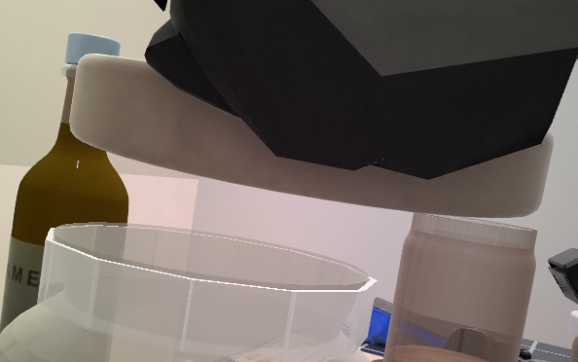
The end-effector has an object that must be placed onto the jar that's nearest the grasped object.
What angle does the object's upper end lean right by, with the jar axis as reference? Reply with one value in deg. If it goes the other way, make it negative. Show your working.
Lower end at (300, 167)
10 mm back along its center line: (307, 125)
If it were straight, that would be at (306, 125)
The difference has a component of 0.6 px right
At about 4.3 px/mm, that's 0.6 / 4.3 = 0.1 mm
Its upper end leans asin(0.1 / 10) = 1° that way, so its lower end points left
Answer: +1
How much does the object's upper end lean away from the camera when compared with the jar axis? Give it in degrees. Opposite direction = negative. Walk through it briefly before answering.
If it were straight, the object would be seen about 90° from end-on
It's seen about 85° from end-on
Its upper end leans 90 - 85 = 5° closer to the camera, so its lower end points farther from the camera
Answer: -5
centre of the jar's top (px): (212, 253)
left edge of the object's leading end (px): (77, 130)
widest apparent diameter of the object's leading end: 474 px
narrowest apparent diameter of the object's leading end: 46 px
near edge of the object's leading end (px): (310, 199)
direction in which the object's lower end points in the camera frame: [-0.16, 0.97, 0.19]
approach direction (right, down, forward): [-0.15, 0.98, 0.10]
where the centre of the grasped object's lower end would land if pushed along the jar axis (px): (284, 264)
